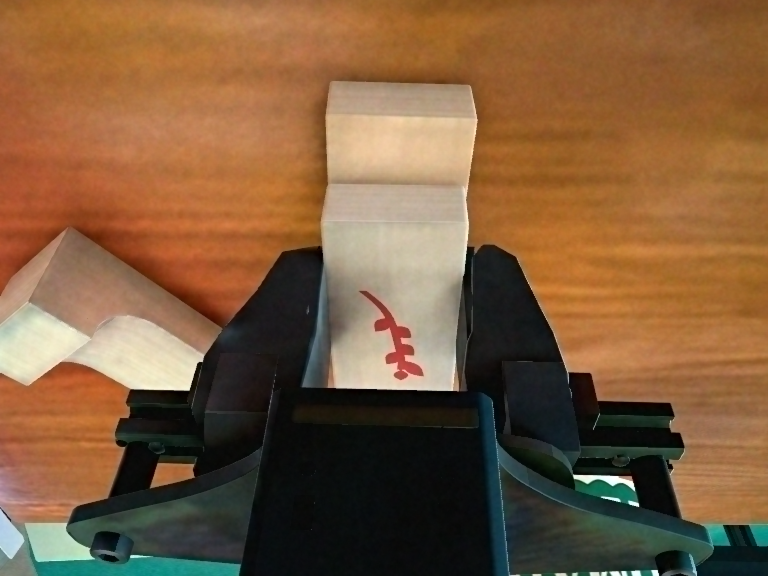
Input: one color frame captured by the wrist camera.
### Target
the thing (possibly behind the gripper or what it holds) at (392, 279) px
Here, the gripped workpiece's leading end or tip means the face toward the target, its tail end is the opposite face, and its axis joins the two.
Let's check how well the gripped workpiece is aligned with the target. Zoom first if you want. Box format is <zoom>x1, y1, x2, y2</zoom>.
<zoom>240, 90, 700, 550</zoom>
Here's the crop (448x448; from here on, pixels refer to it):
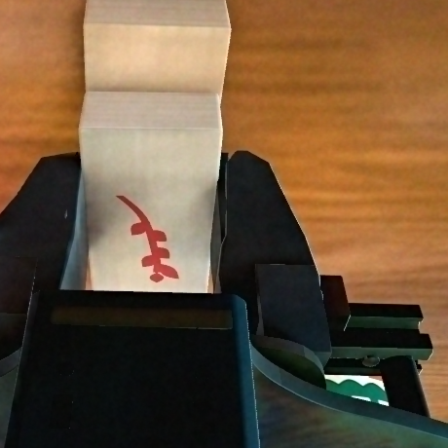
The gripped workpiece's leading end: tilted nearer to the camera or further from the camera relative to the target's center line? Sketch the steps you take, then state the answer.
If it were straight, the gripped workpiece would be seen about 45° from end-on
It's seen about 41° from end-on
Its tail end leans 45 - 41 = 4° nearer to the camera, so its leading end points further from the camera
Final answer: further
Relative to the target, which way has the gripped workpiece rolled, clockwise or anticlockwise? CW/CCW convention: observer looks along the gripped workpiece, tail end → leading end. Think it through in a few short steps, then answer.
Across its leading end, its midline runs from (92, 193) to (209, 195)
Matched to the target, that would run from (92, 192) to (209, 197)
So it's rolled about 2° anticlockwise
Final answer: anticlockwise
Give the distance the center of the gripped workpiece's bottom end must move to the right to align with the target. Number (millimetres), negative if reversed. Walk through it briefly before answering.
Leading end at (150, 194), target at (149, 184)
Gap along the axis ≈ 4.0 mm
Pushed straight on, it lands at (150, 183)
Its miss has a component of 1.7 px to the right
Scale that way ≈ 3.93 px/mm
Offset = 1.7 / 3.93 = 0.4 mm
Final answer: -0.4
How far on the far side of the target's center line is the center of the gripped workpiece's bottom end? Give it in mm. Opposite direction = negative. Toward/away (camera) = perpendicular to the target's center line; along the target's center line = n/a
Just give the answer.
-0.2
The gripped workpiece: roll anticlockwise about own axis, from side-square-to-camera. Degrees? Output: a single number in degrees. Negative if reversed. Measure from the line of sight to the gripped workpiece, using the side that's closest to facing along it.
1
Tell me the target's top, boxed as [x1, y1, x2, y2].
[81, 22, 233, 293]
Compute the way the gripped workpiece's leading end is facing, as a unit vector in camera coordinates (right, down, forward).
[0.03, -0.66, 0.75]
